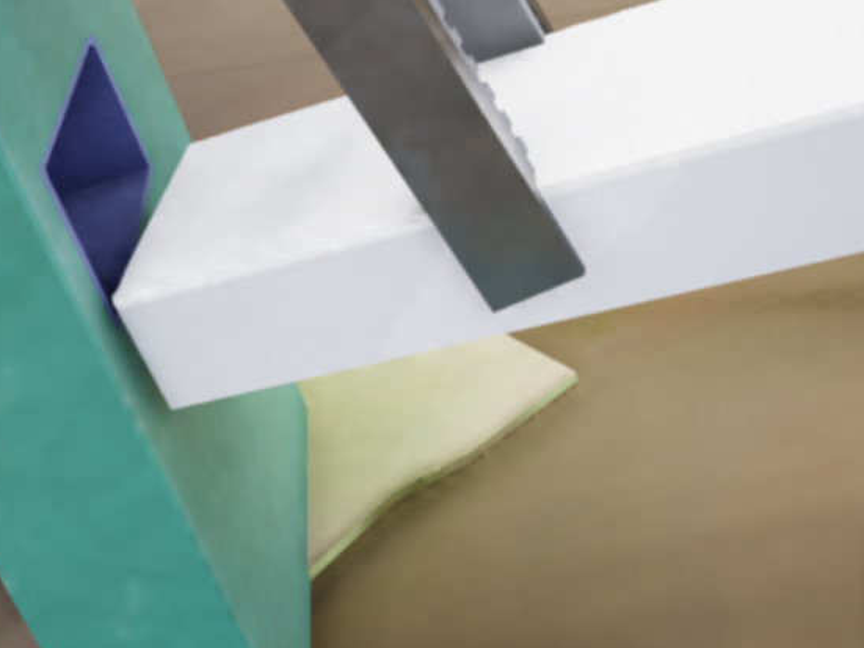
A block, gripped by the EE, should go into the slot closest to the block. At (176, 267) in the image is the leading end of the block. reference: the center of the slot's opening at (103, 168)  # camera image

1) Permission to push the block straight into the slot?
No. Tilt the block's back end 10 deg further from the camera, pivoting on its leading end. Move the block 17.0 mm toward the top of the picture. Then push it straight in.
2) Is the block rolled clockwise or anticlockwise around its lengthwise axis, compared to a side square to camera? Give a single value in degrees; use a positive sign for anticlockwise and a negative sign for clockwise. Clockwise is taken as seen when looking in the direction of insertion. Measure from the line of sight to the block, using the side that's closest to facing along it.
27
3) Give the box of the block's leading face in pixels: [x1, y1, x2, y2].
[106, 141, 232, 410]
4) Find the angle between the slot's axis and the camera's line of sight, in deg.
75 deg
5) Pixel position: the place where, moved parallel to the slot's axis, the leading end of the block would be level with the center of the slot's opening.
(139, 279)
